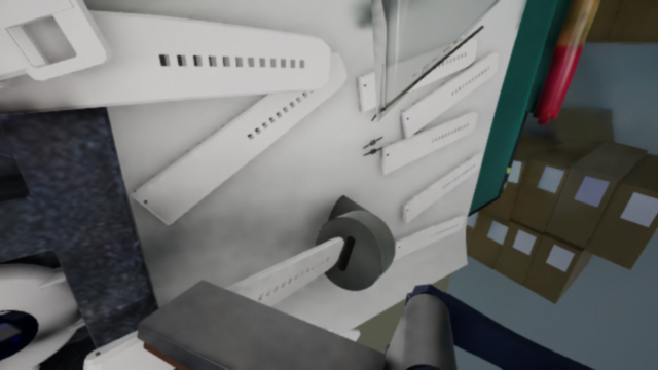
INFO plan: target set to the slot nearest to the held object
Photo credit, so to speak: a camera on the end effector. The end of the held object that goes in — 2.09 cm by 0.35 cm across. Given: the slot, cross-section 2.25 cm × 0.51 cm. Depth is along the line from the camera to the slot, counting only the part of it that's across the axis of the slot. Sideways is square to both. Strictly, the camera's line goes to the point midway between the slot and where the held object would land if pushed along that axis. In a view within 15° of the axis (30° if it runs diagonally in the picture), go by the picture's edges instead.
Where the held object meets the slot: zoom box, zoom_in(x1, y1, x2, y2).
zoom_in(260, 190, 400, 330)
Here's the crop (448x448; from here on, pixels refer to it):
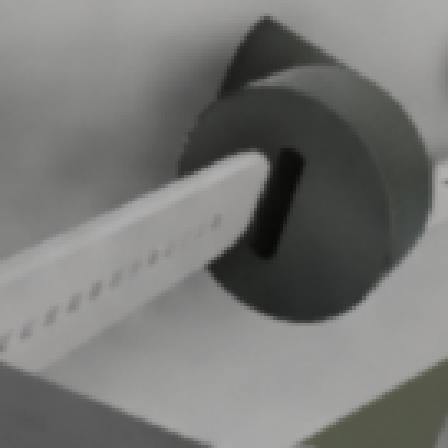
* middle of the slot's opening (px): (277, 204)
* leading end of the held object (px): (257, 189)
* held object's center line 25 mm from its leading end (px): (180, 232)
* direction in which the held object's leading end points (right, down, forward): [0.52, -0.09, 0.85]
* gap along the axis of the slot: 0.9 mm
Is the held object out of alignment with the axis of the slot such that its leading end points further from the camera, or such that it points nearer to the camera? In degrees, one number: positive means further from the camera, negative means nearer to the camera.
-0.6
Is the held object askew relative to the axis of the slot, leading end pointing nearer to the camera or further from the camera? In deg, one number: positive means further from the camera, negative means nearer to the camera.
-0.6
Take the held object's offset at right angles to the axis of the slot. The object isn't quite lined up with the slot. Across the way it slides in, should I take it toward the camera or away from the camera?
toward
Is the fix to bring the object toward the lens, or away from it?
Toward the lens, 1.4 mm.
